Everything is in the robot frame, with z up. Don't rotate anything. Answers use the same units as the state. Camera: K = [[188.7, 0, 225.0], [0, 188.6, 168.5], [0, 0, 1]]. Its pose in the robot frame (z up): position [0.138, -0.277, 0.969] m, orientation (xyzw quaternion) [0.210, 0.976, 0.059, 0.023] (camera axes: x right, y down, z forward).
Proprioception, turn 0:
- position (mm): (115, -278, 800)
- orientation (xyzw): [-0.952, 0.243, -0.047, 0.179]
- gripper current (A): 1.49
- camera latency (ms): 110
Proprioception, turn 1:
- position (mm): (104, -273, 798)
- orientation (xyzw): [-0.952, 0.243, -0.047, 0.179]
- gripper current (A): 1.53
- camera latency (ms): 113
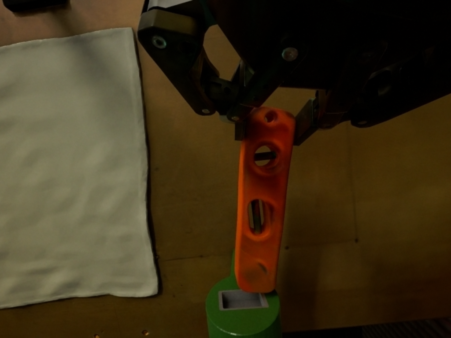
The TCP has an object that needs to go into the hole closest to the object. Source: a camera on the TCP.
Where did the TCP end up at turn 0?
(115, -278, 800)

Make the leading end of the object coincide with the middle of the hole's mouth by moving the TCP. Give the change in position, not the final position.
(16, 6, 2)
